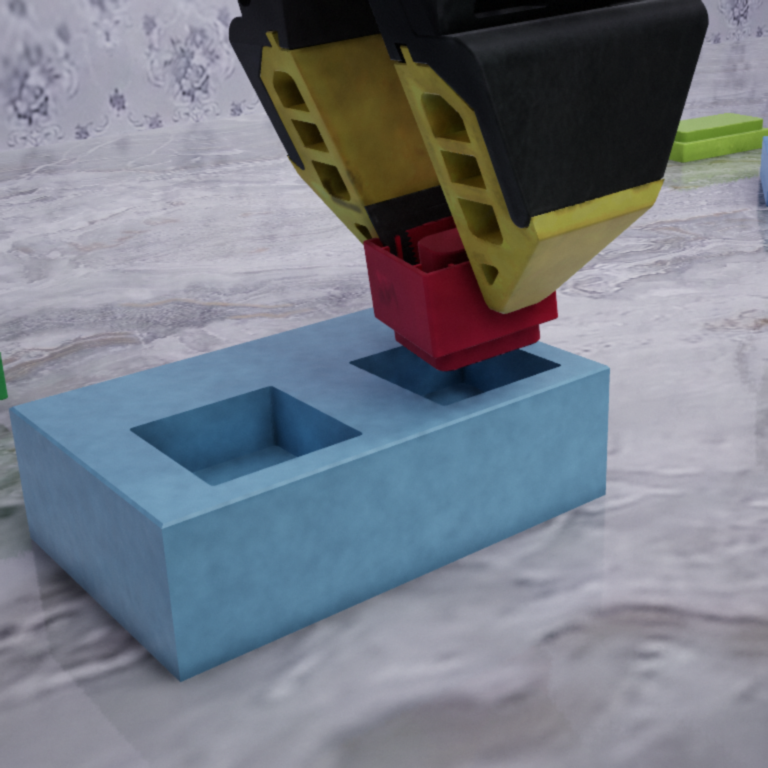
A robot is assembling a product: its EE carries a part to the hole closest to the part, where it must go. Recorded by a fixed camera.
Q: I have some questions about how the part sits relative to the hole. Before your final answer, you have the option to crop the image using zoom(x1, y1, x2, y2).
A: zoom(240, 120, 690, 570)
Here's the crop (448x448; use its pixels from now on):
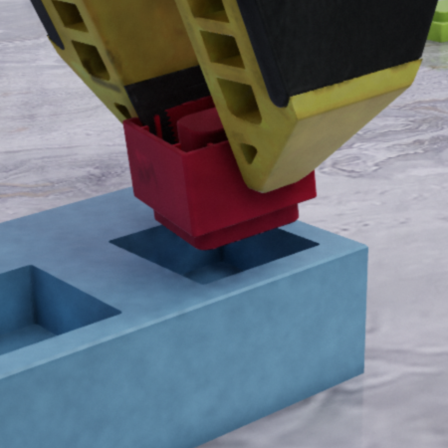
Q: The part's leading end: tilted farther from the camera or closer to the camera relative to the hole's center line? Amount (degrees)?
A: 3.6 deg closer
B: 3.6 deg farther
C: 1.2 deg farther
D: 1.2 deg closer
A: B
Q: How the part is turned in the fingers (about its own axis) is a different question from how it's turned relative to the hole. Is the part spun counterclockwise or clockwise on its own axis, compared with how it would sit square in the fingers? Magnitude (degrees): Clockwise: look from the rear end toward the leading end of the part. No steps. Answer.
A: Clockwise, 10.6 deg
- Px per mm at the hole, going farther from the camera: 1.6
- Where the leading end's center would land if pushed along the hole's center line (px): (225, 239)
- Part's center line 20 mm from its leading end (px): (215, 137)
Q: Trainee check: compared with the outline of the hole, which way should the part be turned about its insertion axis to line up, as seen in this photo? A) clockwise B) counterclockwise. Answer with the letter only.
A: B
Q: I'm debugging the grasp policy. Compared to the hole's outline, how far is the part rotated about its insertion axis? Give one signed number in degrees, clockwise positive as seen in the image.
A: 12.2°
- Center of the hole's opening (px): (212, 242)
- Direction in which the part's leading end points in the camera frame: [0.14, 0.89, 0.42]
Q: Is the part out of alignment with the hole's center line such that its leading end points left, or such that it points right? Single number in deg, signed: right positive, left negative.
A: 5.7
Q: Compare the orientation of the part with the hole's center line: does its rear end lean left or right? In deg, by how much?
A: Left, 5.7 deg
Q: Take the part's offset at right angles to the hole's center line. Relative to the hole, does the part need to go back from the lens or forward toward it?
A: Forward toward the lens, 2.2 mm.
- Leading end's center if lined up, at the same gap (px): (212, 221)
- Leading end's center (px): (225, 218)
